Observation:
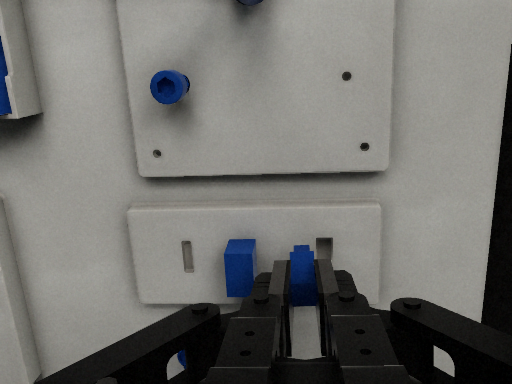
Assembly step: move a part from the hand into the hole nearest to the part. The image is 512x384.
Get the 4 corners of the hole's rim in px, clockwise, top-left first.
(316, 238), (332, 237), (333, 275), (317, 276)
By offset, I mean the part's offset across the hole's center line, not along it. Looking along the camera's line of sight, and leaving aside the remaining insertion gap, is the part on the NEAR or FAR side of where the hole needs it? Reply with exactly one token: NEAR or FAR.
NEAR
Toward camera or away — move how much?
3.6 mm away from the camera.
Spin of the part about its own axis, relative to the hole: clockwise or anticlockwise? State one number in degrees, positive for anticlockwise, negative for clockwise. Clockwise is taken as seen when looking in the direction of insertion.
1
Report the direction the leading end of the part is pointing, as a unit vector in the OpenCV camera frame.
[0.08, -0.29, 0.95]
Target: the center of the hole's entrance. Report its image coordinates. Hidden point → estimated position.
(324, 257)
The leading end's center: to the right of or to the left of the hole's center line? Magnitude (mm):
10.1 mm left
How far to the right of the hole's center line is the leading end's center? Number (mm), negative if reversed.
-10.1
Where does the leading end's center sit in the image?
(302, 264)
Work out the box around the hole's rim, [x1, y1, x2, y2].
[316, 237, 333, 276]
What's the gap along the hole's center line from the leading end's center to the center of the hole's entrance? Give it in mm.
13.7 mm
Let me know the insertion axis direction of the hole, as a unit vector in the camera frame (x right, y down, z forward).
[0.09, -0.30, 0.95]
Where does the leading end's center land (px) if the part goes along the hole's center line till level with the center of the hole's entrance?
(302, 251)
